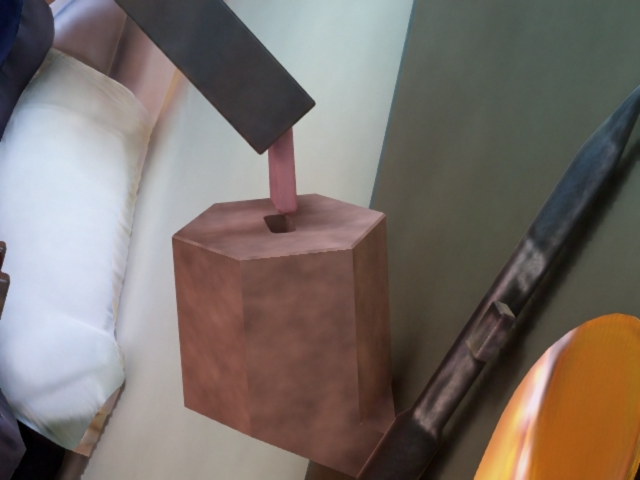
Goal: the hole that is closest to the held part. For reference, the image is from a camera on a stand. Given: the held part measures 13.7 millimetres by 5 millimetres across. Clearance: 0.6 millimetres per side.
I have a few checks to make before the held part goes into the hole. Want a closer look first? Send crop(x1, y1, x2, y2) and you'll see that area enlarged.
crop(190, 100, 360, 270)
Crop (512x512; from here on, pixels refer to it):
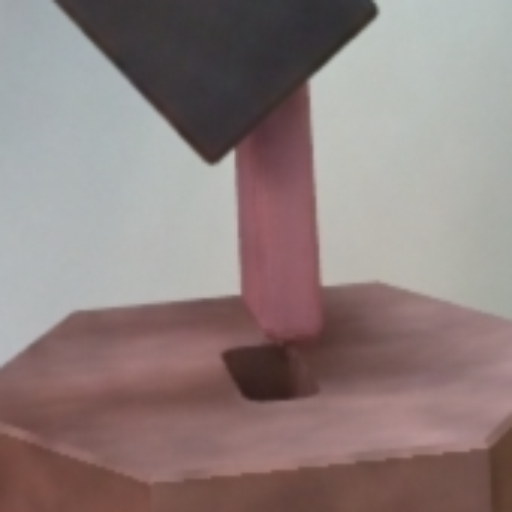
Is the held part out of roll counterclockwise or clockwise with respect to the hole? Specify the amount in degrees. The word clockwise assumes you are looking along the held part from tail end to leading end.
0°
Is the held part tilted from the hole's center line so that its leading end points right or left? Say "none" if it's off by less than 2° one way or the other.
none
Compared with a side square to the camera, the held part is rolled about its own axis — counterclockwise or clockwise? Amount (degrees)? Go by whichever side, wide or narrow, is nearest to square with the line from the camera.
counterclockwise, 9°
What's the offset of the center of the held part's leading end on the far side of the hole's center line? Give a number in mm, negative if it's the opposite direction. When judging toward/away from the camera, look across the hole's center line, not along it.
10.3
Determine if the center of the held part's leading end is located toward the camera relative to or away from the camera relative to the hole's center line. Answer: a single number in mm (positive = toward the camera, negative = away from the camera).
-10.3
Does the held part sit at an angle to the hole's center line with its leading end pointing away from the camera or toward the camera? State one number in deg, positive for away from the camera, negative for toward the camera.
-1
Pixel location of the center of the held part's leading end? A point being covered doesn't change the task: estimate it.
[282, 323]
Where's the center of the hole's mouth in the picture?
[270, 372]
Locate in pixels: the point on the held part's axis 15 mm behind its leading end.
[272, 141]
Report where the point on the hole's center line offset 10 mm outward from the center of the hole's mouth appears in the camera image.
[263, 249]
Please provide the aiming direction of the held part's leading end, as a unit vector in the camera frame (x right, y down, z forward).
[0.04, 0.96, 0.29]
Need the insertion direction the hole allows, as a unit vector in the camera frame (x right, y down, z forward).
[0.05, 0.95, 0.31]
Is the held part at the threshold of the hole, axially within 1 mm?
yes
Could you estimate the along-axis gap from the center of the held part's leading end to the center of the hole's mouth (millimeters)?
0.8 mm
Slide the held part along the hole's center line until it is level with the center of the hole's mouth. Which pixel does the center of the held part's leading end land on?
[283, 333]
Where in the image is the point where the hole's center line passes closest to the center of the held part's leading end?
[269, 363]
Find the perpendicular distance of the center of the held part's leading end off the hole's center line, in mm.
10.4 mm
